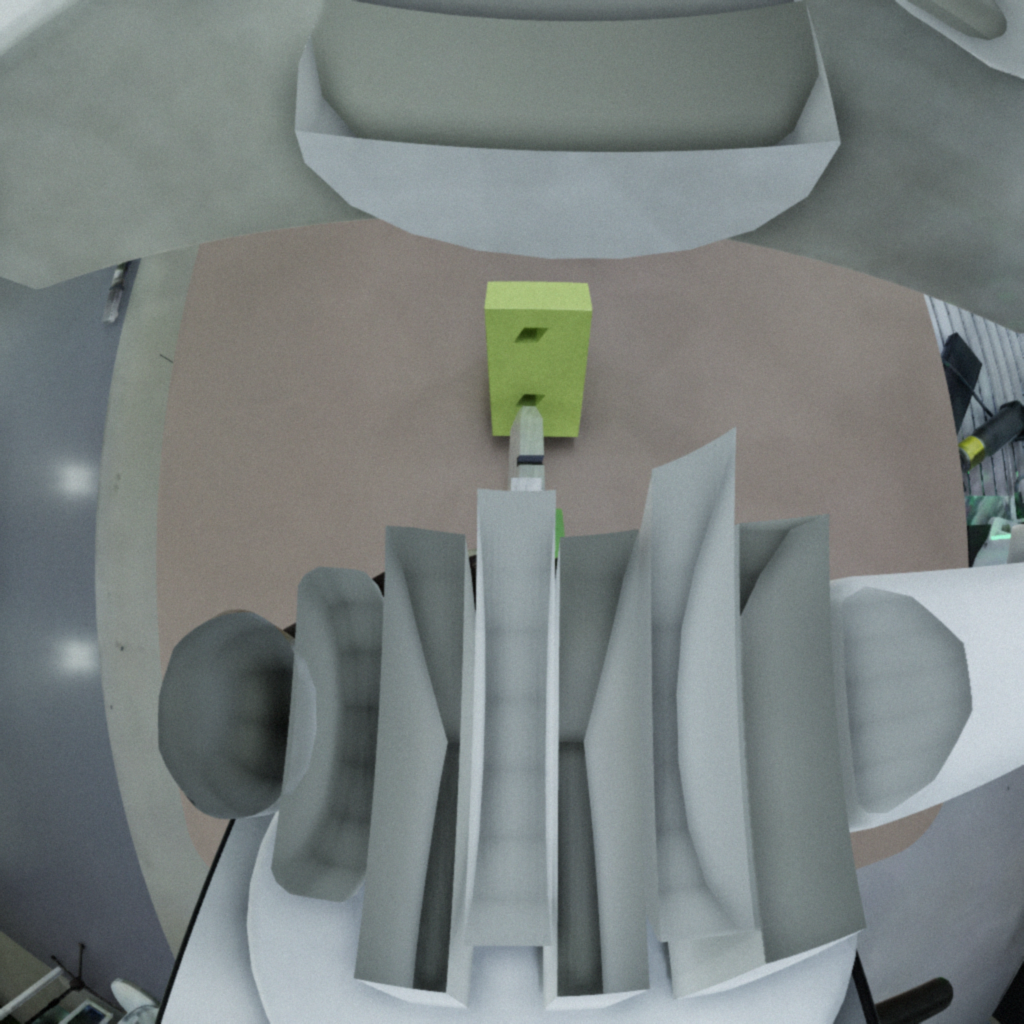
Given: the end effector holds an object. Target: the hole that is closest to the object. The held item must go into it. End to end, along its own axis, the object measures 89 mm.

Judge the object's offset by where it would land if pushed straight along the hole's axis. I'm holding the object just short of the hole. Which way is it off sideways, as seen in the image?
Left.
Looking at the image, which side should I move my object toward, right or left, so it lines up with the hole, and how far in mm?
Right, 1.6 mm
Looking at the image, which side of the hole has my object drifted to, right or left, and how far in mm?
Left, 1.6 mm
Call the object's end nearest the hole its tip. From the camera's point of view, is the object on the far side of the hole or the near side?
The near side
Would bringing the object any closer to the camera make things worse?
Yes
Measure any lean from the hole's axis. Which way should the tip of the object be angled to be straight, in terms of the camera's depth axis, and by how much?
Toward the camera, 7°
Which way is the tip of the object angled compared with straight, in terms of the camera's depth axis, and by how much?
Away from the camera, 7°
